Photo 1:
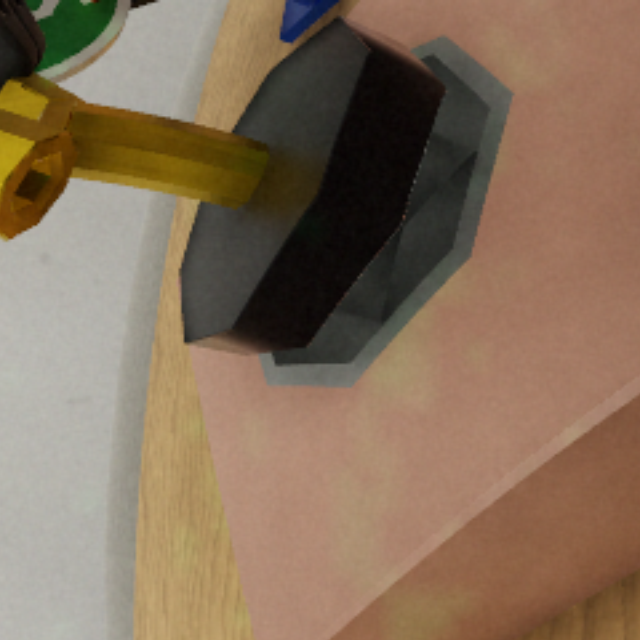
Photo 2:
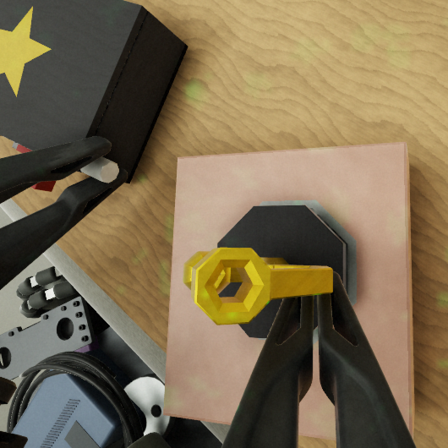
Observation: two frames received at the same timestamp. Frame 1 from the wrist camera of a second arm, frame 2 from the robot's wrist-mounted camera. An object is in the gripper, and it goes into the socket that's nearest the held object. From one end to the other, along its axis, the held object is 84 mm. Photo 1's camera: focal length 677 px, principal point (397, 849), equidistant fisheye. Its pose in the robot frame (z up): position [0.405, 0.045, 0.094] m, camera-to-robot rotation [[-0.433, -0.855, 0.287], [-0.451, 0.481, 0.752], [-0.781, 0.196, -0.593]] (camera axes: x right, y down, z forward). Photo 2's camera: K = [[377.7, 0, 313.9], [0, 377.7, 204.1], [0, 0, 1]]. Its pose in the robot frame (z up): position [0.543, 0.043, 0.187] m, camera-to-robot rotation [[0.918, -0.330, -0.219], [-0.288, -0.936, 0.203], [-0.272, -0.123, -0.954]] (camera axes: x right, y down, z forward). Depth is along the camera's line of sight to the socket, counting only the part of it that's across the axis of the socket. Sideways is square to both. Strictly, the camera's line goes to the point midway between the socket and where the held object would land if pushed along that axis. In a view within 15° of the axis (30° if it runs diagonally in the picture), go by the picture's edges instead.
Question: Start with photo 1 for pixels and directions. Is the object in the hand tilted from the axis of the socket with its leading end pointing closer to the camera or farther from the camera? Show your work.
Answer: If it were straight, the object would be seen about 65° from end-on
It's seen about 70° from end-on
Its back end leans 70 - 65 = 5° farther from the camera, so its leading end points closer to the camera
Final answer: closer

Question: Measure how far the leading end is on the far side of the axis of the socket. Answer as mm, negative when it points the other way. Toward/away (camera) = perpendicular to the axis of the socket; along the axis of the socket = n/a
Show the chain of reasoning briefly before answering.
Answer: Photo 1: leading end at (323, 198), socket at (346, 207)
Photo 2: leading end at (284, 269), socket at (287, 269)
Let g be the gap along the axis, d the offset away from photo 1's camera, and s the offset downward in photo 1
s ≈ -0.1 mm
In photo 1 it looks 3.2 mm out along the axis: 0.89 g + 0.45 d = 3.2
In photo 2 it looks 0.9 mm out along the axis: 0.34 g - 0.91 d + 0.24 s = 0.9
Solving: g = 3.5 mm, d = 0.3 mm
Final answer: 0.3

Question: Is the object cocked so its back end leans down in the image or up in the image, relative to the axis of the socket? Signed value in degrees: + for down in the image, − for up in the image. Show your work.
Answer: Leading end at (323, 198)
20 mm back along its center line: (173, 156)
If it were straight, that would be at (174, 159)
The difference has a component of 2.7 px up in the image
At about 7.82 px/mm, that's 2.7 / 7.82 = 0.3 mm
Its back end leans asin(0.3 / 20) = 1° that way, so its leading end points down in the image
Final answer: -1
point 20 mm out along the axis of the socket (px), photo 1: (202, 166)
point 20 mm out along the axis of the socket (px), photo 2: (266, 272)
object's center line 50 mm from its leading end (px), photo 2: (230, 275)
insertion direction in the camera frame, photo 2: [0.27, 0.12, 0.95]
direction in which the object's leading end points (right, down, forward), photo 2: [0.19, 0.14, 0.97]
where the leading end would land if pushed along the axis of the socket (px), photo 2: (288, 269)
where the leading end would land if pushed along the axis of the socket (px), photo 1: (346, 206)

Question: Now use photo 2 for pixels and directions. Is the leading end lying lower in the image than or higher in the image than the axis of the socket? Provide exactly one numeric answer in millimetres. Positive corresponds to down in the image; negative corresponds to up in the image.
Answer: 0.0
